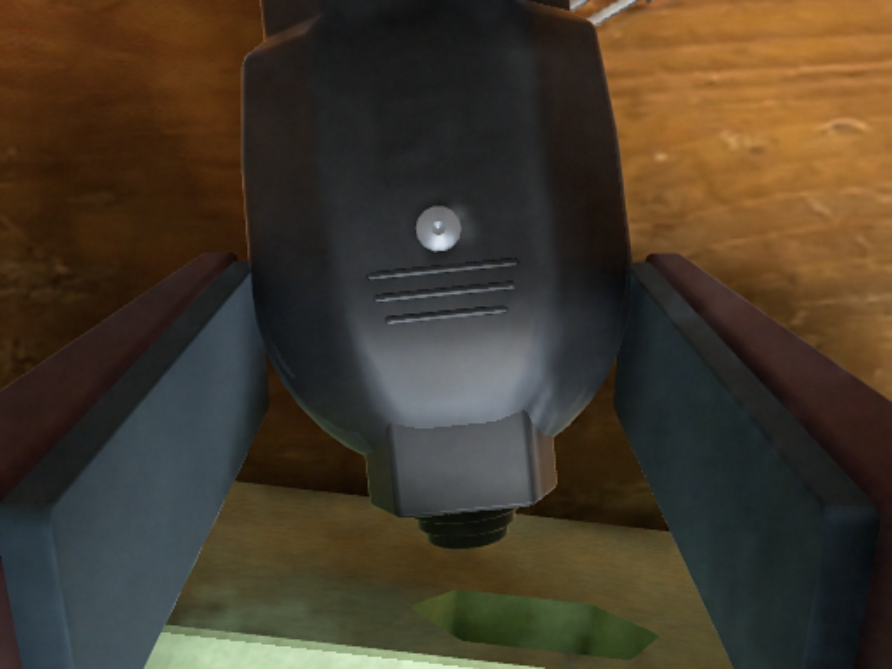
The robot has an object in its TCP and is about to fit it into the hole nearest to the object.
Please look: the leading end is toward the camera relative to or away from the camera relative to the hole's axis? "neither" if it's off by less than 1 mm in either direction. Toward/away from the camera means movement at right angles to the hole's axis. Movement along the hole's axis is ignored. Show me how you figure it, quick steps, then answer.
Leading end at (467, 537), hole at (534, 620)
Gap along the axis ≈ 6.0 mm
Pushed straight in, it lands at (462, 587)
Its miss has a component of 23.0 px away from the camera
Scale that way ≈ 2.22 px/mm
Offset = 23.0 / 2.22 = 10.4 mm
So: Away

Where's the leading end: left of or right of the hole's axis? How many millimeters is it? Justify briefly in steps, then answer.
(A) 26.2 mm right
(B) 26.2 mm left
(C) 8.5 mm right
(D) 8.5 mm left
Leading end at (467, 537), hole at (534, 620)
Gap along the axis ≈ 6.0 mm
Pushed straight in, it lands at (462, 587)
Its miss has a component of 75.2 px left
Scale that way ≈ 8.86 px/mm
Offset = 75.2 / 8.86 = 8.5 mm
So: D

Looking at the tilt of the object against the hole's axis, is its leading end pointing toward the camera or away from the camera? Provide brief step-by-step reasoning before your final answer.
If it were straight, the object would be seen about 80° from end-on
It's seen about 74° from end-on
Its back end leans 80 - 74 = 6° toward the camera, so its leading end points away from the camera
So: Away

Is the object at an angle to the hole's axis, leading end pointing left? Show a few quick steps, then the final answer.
Leading end at (467, 537)
50 mm back along its center line: (426, 118)
If it were straight, that would be at (514, 129)
The difference has a component of 83.9 px left
At about 8.29 px/mm, that's 83.9 / 8.29 = 10.1 mm
Its back end leans asin(10.1 / 50) = 12° that way, so its leading end points right
So: No
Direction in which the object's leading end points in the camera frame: [0.10, 0.99, 0.05]
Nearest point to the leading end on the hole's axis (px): (540, 564)
